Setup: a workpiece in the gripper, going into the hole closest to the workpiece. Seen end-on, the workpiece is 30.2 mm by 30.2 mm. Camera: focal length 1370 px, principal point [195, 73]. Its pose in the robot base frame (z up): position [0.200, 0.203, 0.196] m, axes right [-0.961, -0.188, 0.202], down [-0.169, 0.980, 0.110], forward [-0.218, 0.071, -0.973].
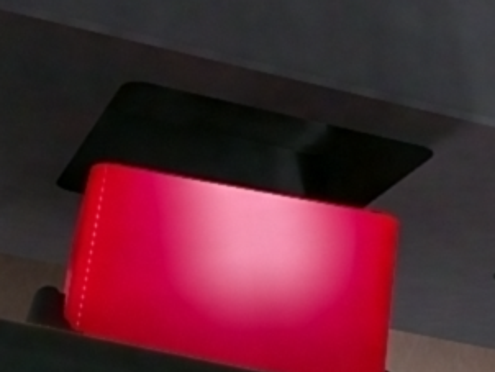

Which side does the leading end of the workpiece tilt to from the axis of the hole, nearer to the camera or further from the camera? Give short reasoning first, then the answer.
Leading end at [223, 229]
10 mm back along its center line: [210, 322]
If it were straight, that would be at [214, 322]
The difference has a component of 1.3 px further from the camera
At about 2.68 px/mm, that's 1.3 / 2.68 = 0.5 mm
Its back end leans asin(0.5 / 10) = 3° that way, so its leading end points nearer to the camera
=> nearer
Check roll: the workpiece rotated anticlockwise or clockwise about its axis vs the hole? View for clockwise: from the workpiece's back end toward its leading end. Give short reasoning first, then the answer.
Across its leading end, its midline runs from [82, 204] to [362, 254]
Matched to the hole, that would run from [85, 197] to [355, 259]
So it's rolled about 9° anticlockwise
=> anticlockwise
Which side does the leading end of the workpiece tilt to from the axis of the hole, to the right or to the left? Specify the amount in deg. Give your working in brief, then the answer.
Leading end at [223, 229]
10 mm back along its center line: [210, 322]
If it were straight, that would be at [214, 322]
The difference has a component of 3.5 px to the left
At about 9.8 px/mm, that's 3.5 / 9.8 = 0.4 mm
Its back end leans asin(0.4 / 10) = 2° that way, so its leading end points to the right
=> right, 2°
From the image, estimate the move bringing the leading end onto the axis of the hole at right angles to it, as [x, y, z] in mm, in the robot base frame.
[-0.4, 0.0, 0.1]
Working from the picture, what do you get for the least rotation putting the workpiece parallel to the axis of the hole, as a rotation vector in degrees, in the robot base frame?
[3, -1, 1]
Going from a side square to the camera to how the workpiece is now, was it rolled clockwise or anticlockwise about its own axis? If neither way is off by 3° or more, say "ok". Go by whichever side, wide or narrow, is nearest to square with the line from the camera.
clockwise
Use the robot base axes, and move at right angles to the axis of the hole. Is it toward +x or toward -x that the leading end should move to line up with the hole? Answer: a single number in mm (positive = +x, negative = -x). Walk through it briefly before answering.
Move to the right ≈ 0.4 mm, along [-0.97, -0.09, 0.24]
Move further from the camera ≈ 0.0 mm, along [-0.26, 0.49, -0.83]
x: 0.4 × -0.97 + 0.0 × -0.26 = -0.4 mm
=> -0.4
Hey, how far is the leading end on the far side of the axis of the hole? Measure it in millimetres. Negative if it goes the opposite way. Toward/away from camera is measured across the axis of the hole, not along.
0.0
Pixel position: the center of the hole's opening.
[233, 170]
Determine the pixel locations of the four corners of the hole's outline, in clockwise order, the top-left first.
[126, 77], [441, 150], [316, 242], [52, 187]
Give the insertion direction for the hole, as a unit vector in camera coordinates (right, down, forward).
[0.10, -0.89, 0.44]
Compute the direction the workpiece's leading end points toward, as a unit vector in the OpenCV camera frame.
[0.14, -0.91, 0.39]
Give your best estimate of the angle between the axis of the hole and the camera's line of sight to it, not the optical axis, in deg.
68°
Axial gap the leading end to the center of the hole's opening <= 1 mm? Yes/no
no
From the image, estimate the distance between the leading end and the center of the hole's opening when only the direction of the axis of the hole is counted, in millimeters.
6.8 mm
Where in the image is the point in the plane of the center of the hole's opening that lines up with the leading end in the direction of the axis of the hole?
[229, 169]
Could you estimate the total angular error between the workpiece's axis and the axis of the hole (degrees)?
3°
